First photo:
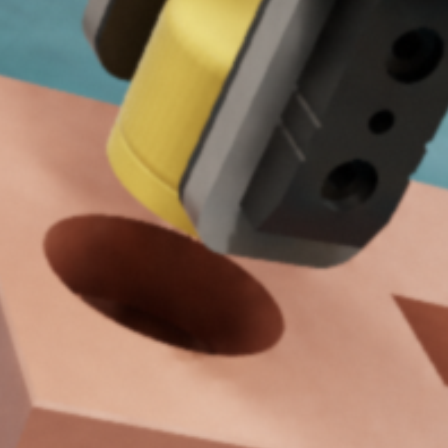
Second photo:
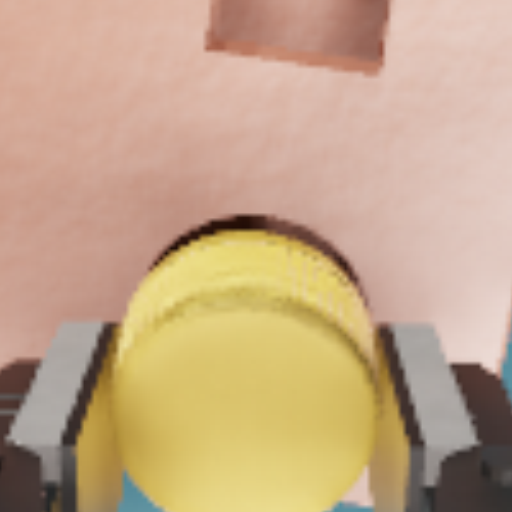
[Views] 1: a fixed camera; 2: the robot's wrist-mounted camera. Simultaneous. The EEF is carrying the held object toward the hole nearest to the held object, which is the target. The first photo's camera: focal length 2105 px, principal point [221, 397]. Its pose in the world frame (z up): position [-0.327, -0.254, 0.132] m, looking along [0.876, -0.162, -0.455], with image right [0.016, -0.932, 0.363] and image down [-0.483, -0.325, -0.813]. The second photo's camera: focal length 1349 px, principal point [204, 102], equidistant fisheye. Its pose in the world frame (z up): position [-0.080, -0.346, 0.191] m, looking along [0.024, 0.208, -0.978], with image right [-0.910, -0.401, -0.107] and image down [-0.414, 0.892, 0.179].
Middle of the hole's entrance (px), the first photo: [165, 282]
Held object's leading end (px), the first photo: [226, 186]
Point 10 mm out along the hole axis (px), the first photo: [194, 213]
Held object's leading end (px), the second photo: [246, 350]
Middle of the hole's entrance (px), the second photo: [252, 330]
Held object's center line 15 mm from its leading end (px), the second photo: [245, 402]
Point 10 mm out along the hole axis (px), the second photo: [246, 357]
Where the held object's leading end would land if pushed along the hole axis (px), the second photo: [255, 312]
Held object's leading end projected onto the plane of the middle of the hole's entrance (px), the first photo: [184, 286]

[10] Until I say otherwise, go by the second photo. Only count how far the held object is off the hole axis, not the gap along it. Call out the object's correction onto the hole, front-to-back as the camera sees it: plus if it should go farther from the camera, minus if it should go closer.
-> +3 mm

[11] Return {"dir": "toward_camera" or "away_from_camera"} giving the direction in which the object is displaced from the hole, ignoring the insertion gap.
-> {"dir": "toward_camera"}

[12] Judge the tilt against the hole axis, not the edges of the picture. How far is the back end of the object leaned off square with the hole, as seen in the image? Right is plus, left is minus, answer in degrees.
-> 4°

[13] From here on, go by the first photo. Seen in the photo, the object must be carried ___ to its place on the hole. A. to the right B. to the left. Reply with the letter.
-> B
